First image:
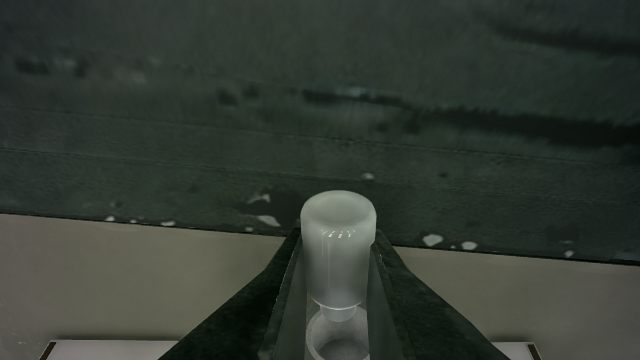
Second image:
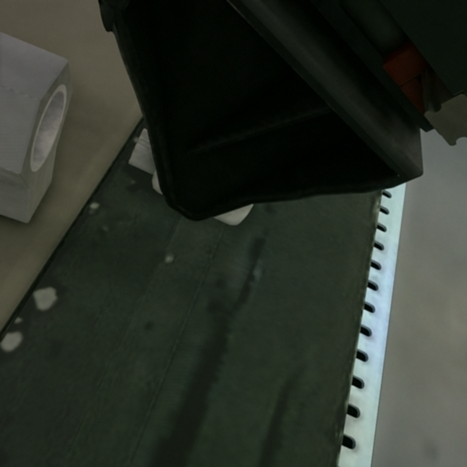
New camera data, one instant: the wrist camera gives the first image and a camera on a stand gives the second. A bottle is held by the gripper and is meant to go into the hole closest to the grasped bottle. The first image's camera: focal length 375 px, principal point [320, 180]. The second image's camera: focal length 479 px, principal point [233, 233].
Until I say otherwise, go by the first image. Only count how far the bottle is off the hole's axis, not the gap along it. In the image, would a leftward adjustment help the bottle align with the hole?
No

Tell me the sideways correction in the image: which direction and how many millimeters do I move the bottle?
Right, 2 mm

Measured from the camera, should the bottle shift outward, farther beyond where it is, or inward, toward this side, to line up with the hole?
Outward

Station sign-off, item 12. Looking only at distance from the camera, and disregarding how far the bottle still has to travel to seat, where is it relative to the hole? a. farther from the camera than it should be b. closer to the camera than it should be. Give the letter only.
b

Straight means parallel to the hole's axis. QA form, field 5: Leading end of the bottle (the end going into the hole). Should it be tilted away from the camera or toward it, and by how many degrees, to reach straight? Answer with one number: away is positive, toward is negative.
6.4°
